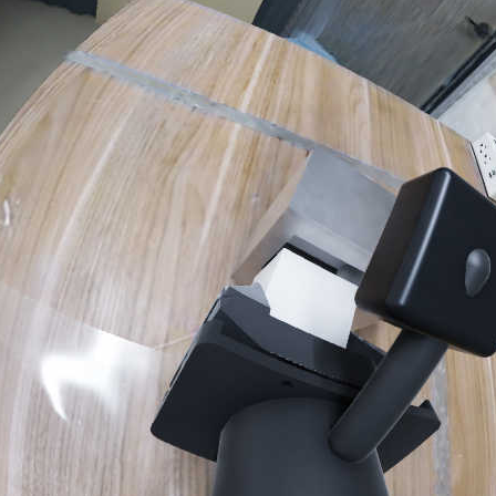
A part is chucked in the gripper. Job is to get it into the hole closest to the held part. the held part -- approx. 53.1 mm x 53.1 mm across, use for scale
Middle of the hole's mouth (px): (314,273)
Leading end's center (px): (304,282)
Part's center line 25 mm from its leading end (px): (292,316)
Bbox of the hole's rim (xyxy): [261, 234, 374, 302]

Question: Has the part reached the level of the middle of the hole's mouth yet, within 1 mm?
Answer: No
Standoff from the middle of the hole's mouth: 4.1 mm
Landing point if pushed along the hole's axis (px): (306,277)

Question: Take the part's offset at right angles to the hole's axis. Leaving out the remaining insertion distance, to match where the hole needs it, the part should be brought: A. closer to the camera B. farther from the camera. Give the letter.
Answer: A

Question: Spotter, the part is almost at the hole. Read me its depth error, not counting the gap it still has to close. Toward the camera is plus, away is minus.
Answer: -8.2 mm
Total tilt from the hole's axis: 0°
